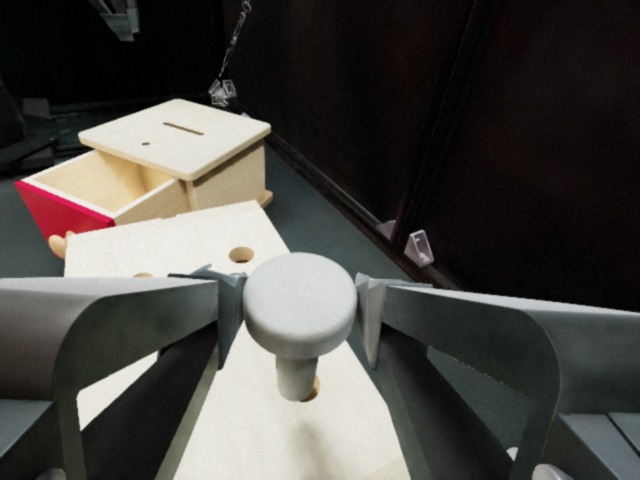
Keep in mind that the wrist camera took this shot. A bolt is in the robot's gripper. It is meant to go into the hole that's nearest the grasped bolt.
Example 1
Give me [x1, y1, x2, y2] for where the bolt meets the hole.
[150, 250, 380, 480]
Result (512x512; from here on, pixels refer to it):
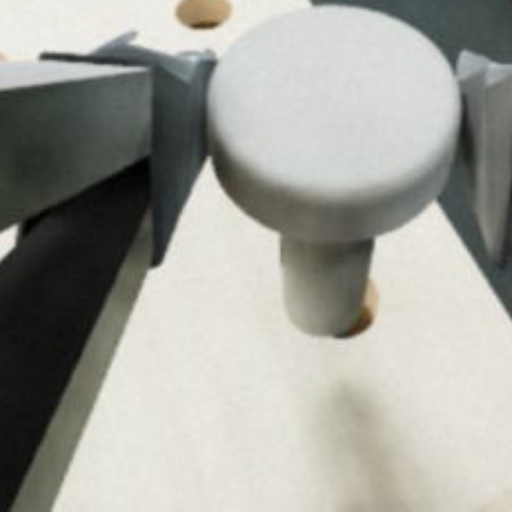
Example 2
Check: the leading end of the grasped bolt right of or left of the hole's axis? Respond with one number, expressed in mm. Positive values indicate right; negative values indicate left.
-3.4
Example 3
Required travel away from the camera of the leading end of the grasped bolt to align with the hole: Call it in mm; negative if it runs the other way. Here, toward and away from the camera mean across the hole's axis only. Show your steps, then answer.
Bottom at (323, 297), hole at (341, 300)
Gap along the axis ≈ 21.0 mm
Pushed straight in, it lands at (319, 350)
Its miss has a component of 52.2 px toward the camera
Scale that way ≈ 4.98 px/mm
Offset = 52.2 / 4.98 = 10.5 mm
Final answer: 10.5
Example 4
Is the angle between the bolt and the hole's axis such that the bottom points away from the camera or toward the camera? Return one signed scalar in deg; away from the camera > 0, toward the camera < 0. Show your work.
Bottom at (323, 297)
50 mm back along its center line: (334, 110)
If it were straight, that would be at (340, 115)
The difference has a component of 4.3 px away from the camera
At about 5.79 px/mm, that's 4.3 / 5.79 = 0.7 mm
Its top leans asin(0.7 / 50) = 1° that way, so its bottom points toward the camera
Final answer: -1
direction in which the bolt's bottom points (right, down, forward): [-0.08, 0.77, 0.63]
